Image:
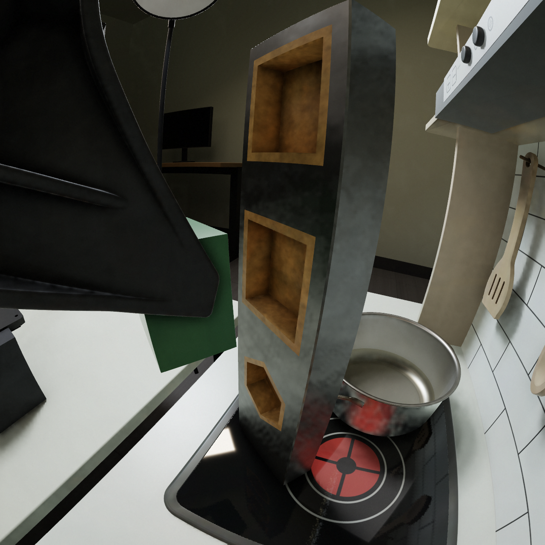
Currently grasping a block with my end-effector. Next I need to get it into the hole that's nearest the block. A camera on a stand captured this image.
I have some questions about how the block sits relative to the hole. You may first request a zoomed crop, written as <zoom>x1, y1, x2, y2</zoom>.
<zoom>140, 170, 410, 440</zoom>
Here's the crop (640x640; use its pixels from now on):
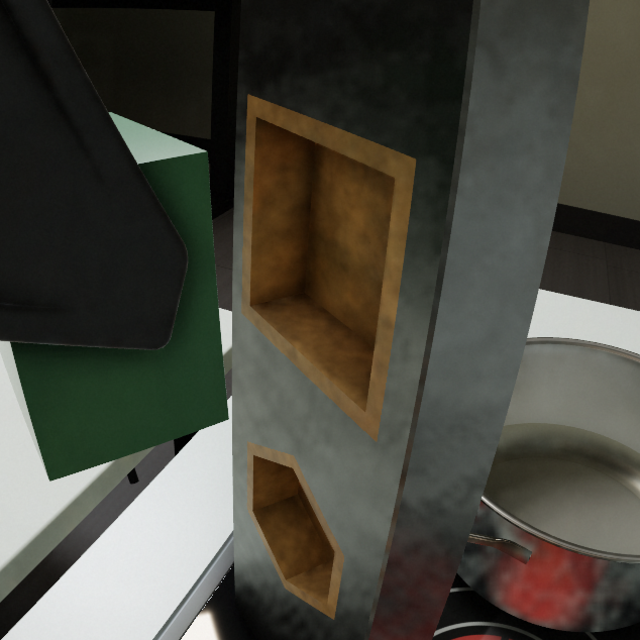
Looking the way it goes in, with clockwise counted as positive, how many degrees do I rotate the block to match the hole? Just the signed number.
+4
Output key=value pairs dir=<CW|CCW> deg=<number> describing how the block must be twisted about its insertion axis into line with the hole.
dir=CW deg=4
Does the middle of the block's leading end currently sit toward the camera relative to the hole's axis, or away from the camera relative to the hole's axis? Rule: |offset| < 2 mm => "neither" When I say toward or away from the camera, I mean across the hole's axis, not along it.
neither
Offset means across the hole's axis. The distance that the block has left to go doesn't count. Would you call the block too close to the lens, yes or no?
Yes
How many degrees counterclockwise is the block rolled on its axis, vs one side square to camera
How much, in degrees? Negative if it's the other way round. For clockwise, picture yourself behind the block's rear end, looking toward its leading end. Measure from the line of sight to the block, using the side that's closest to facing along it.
-23
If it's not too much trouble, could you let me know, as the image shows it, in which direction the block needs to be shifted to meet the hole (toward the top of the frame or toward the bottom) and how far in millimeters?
Toward the bottom of the frame, 4.7 mm
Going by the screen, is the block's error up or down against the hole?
The error is up on the screen.
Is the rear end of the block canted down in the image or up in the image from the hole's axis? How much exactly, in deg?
down, 3°
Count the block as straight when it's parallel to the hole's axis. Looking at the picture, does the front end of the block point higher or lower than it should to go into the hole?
higher
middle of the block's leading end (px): [161, 251]
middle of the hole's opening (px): [307, 255]
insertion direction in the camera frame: [0.84, -0.16, 0.52]
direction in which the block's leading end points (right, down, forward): [0.82, -0.22, 0.52]
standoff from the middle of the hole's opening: 25.2 mm
